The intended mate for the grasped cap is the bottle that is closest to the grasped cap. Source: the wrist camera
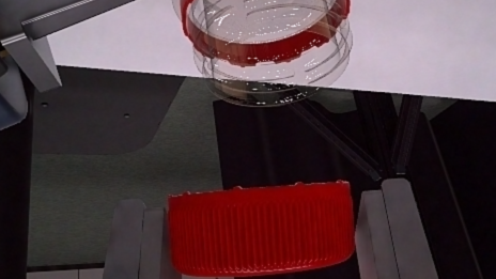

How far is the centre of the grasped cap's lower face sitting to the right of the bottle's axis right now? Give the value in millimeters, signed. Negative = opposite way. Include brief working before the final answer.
Leading end at [259, 187], bottle at [277, 70]
Gap along the axis ≈ 17.2 mm
Pushed straight on, it lands at [245, 98]
Its miss has a component of 36.3 px left
Scale that way ≈ 5.75 px/mm
Offset = 36.3 / 5.75 = 6.3 mm
Final answer: -6.3

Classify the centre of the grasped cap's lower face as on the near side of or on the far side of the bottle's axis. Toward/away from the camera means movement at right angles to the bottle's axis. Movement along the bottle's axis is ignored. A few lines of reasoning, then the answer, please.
Leading end at [259, 187], bottle at [277, 70]
Gap along the axis ≈ 17.2 mm
Pushed straight on, it lands at [245, 98]
Its miss has a component of 21.8 px to the far side
Scale that way ≈ 2.94 px/mm
Offset = 21.8 / 2.94 = 7.4 mm
Final answer: far side

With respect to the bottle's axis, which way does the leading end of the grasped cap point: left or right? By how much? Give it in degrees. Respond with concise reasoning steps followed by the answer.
Leading end at [259, 187]
10 mm back along its center line: [263, 249]
If it were straight, that would be at [268, 246]
The difference has a component of 5.8 px left
At about 6.26 px/mm, that's 5.8 / 6.26 = 0.9 mm
Its back end leans asin(0.9 / 10) = 5° that way, so its leading end points right
Final answer: right, 5°

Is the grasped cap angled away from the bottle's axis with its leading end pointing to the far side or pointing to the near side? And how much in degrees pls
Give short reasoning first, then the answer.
If it were straight, the grasped cap would be seen about 69° from end-on
It's seen about 88° from end-on
Its back end leans 88 - 69 = 19° to the far side, so its leading end points to the near side
Final answer: near side, 19°
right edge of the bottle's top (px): [350, 58]
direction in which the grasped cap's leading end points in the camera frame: [-0.08, -0.98, 0.16]
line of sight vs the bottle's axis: 58°
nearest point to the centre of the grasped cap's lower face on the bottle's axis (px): [295, 163]
